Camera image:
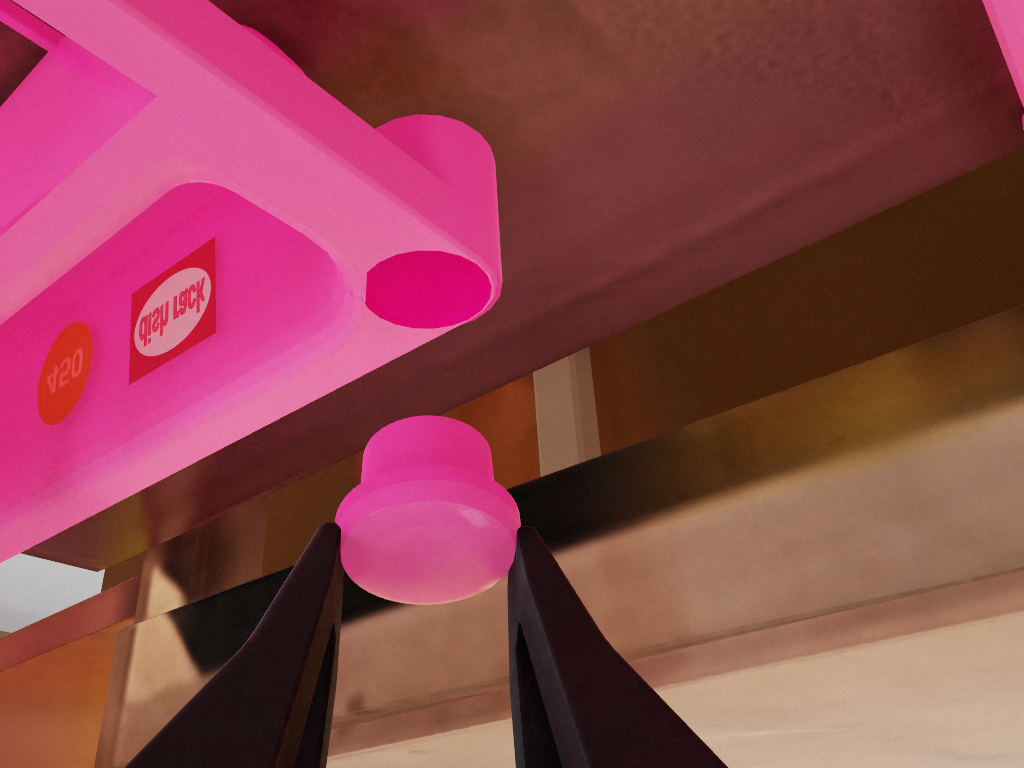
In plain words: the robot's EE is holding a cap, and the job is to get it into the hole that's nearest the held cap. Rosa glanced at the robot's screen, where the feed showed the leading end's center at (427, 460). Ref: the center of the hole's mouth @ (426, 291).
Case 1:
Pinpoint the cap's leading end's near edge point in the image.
(427, 415)
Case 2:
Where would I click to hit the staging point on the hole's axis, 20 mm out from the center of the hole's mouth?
(426, 385)
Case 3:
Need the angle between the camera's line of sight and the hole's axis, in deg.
53.3
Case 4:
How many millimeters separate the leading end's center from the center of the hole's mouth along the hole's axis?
31 mm
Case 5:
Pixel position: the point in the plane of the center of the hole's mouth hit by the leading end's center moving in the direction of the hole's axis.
(427, 313)
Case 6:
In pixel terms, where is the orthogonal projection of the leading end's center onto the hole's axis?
(426, 441)
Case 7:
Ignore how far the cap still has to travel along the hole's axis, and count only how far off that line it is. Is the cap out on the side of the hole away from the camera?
Yes
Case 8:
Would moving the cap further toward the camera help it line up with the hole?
Yes
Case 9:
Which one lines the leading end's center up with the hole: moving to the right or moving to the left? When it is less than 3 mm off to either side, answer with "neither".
neither
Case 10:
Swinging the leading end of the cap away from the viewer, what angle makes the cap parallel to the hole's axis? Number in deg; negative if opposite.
-15.6
